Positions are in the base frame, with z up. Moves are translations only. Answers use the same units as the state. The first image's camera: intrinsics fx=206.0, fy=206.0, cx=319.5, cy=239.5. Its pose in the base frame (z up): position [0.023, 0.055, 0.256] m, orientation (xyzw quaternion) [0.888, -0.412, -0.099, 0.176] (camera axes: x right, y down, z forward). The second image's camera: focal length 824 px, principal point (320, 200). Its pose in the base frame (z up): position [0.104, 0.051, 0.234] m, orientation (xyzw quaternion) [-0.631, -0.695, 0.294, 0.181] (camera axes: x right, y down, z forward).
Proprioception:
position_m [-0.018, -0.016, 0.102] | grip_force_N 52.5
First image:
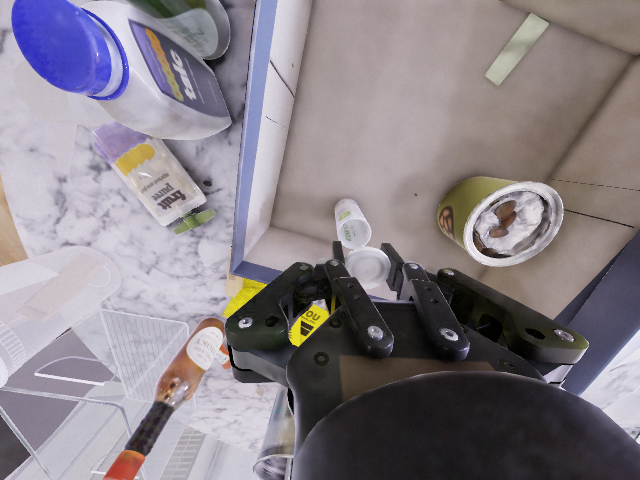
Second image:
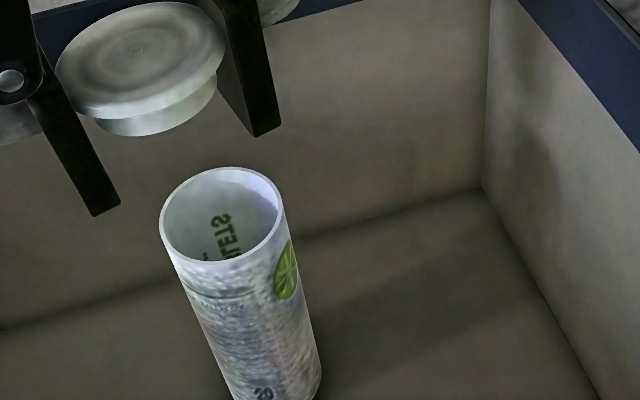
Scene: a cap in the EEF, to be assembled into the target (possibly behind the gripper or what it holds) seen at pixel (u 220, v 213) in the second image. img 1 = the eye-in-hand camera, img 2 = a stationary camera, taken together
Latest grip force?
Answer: 52.5 N
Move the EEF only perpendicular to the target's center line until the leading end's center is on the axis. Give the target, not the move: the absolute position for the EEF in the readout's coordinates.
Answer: [-0.013, -0.008, 0.102]
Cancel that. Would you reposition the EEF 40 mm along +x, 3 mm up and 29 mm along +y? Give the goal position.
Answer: [0.022, 0.013, 0.105]
